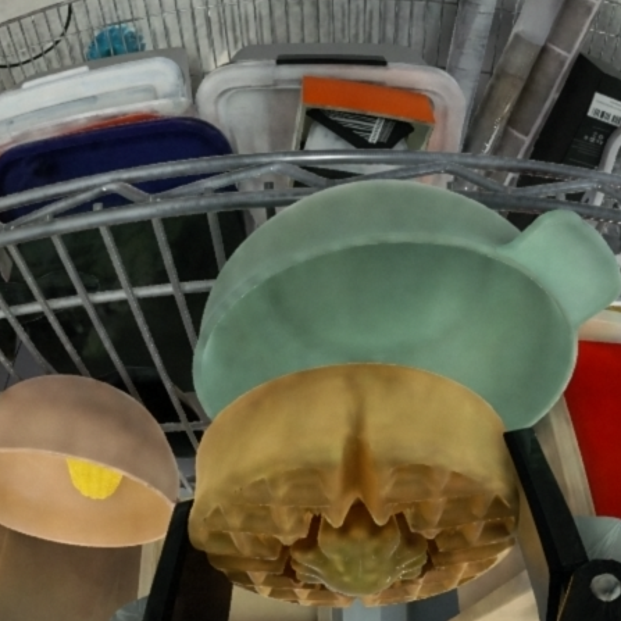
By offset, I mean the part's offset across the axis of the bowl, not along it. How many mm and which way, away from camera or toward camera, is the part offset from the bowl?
21 mm toward the camera.
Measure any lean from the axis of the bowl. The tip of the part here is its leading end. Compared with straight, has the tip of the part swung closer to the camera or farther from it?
farther
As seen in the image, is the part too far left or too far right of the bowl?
Too far left
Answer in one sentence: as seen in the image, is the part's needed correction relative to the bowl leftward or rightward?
Its needed correction is rightward.
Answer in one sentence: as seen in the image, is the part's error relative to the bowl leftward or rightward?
Its error is leftward.
